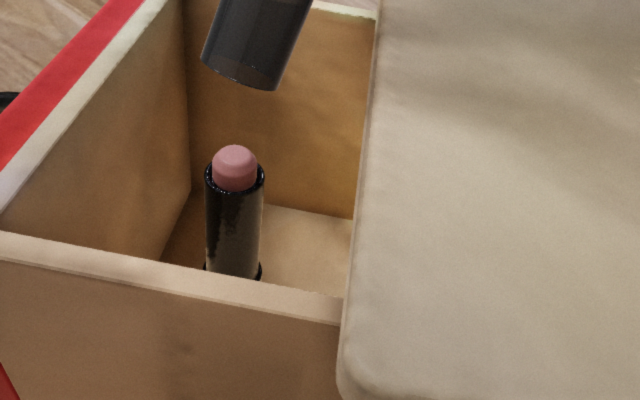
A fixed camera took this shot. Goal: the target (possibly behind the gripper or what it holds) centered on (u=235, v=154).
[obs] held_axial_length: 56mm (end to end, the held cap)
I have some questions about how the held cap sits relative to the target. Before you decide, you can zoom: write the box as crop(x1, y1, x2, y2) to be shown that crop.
crop(150, 0, 370, 220)
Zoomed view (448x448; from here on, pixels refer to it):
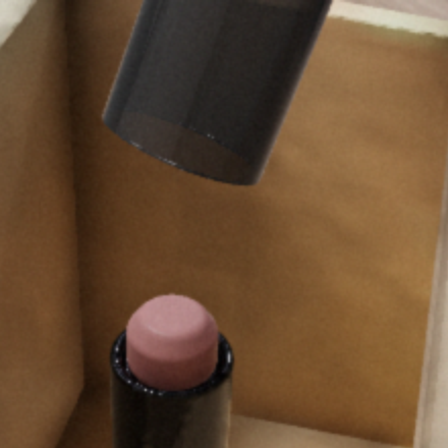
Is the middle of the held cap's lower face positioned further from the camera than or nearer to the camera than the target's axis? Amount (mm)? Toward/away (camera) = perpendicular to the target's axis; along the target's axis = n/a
Further, 0.5 mm
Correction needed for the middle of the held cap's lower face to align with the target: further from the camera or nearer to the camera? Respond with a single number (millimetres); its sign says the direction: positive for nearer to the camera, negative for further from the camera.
0.5
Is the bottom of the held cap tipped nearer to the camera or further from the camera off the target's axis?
Nearer
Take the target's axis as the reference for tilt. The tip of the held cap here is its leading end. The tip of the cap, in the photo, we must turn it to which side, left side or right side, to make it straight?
right
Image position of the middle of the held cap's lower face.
(182, 147)
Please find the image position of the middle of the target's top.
(173, 313)
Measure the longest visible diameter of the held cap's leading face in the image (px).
171 px
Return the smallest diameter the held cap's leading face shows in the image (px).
41 px
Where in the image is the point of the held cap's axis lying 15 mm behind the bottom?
(231, 18)
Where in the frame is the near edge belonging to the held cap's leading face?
(190, 173)
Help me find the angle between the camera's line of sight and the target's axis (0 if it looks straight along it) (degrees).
50 degrees
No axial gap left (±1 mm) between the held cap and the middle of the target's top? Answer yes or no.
No
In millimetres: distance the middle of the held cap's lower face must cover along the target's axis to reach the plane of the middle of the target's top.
23.9 mm
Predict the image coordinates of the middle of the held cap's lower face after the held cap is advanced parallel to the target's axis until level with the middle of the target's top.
(176, 311)
